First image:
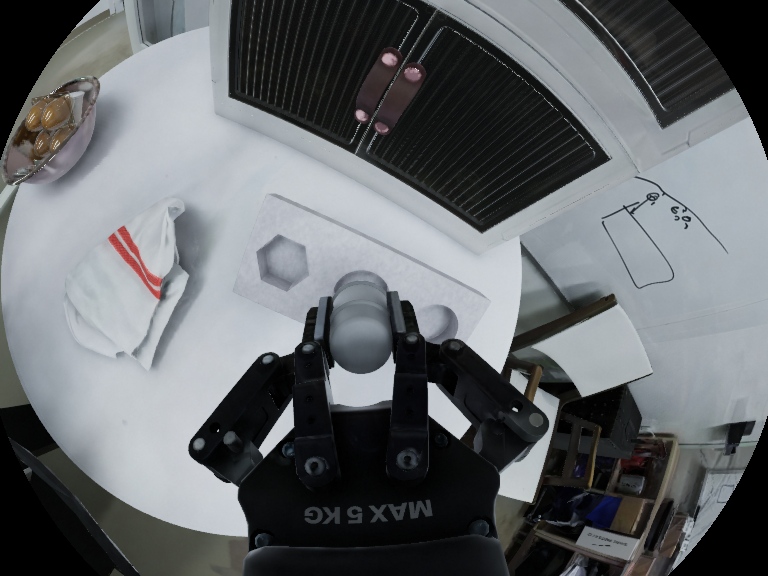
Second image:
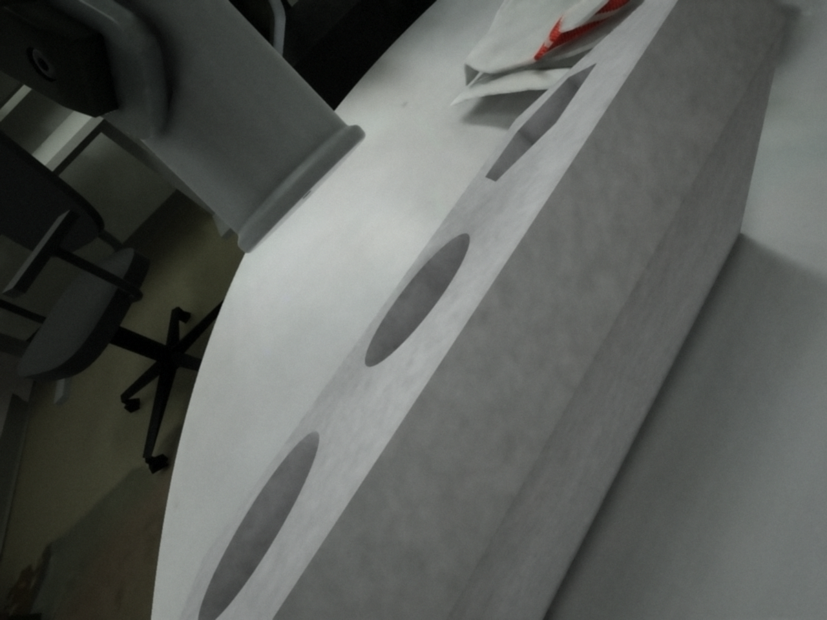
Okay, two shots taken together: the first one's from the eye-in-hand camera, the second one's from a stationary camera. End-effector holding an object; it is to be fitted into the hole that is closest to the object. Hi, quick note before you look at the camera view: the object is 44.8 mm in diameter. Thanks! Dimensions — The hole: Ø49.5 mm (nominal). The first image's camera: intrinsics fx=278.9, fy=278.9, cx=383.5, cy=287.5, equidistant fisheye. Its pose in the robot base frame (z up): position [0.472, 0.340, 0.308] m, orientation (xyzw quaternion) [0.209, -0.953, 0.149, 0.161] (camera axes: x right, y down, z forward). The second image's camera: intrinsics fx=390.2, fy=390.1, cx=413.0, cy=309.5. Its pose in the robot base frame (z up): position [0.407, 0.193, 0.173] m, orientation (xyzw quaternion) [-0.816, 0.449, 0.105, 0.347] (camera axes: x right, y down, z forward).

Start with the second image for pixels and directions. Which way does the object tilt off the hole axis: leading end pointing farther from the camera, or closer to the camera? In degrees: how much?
8 deg farther
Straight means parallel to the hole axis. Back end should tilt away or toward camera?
away
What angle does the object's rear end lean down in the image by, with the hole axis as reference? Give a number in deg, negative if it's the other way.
-8
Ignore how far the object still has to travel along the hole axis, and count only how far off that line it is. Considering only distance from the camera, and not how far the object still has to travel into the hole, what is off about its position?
It is too close to the camera
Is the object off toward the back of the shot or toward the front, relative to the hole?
Toward the front
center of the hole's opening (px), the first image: (361, 298)
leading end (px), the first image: (361, 312)
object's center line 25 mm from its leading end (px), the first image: (361, 321)
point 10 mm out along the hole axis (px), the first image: (361, 303)
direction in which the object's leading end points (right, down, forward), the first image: [-0.09, -0.13, 0.99]
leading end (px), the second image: (308, 197)
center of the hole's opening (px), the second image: (414, 298)
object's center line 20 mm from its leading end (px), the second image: (249, 136)
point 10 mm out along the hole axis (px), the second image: (388, 278)
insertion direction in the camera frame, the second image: [0.78, 0.59, 0.22]
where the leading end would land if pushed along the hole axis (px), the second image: (425, 288)
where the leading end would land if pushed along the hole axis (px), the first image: (359, 292)
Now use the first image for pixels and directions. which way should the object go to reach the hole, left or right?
right
